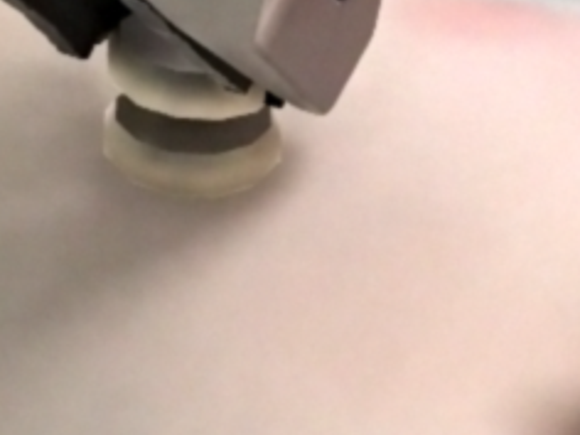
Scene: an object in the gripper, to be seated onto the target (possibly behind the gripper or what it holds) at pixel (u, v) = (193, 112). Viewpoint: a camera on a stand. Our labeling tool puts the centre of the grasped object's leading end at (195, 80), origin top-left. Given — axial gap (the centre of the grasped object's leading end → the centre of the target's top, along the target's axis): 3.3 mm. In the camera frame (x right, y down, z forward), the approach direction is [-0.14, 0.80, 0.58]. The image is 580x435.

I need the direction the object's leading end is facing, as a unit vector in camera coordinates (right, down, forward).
[-0.16, 0.84, 0.52]

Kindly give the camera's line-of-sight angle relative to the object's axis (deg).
62.2

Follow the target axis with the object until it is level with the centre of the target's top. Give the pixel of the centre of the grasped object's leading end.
(194, 111)

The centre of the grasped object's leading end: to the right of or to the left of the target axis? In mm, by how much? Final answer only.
0.1 mm right

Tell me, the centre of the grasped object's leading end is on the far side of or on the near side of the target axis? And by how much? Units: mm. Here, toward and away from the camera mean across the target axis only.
0.2 mm to the far side

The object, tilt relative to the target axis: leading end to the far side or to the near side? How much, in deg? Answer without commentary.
3.5° to the near side

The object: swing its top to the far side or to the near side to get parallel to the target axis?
near side
